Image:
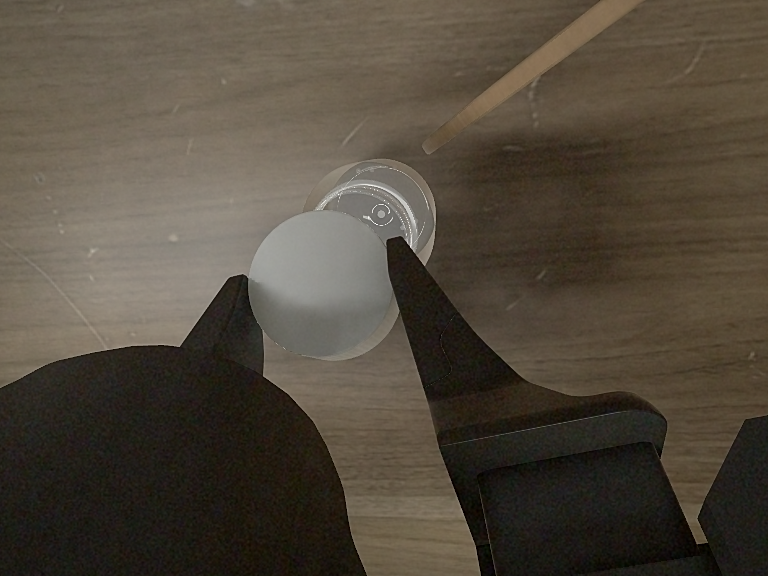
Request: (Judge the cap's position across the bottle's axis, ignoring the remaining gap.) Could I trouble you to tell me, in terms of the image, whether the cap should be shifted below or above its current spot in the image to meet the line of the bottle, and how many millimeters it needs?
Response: Above, 12 mm
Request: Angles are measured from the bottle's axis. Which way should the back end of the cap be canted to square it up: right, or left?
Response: It should be canted right.
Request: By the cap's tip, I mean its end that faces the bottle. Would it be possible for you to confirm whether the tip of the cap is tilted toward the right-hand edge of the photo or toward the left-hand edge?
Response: It is tilted toward the right-hand edge.
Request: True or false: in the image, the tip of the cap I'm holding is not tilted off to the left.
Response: True
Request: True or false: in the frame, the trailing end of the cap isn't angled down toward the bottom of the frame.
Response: True
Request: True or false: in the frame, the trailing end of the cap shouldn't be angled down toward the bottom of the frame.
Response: False
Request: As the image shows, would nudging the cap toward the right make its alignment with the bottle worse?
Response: No
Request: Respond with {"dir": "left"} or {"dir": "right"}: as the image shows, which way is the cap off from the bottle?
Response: {"dir": "left"}
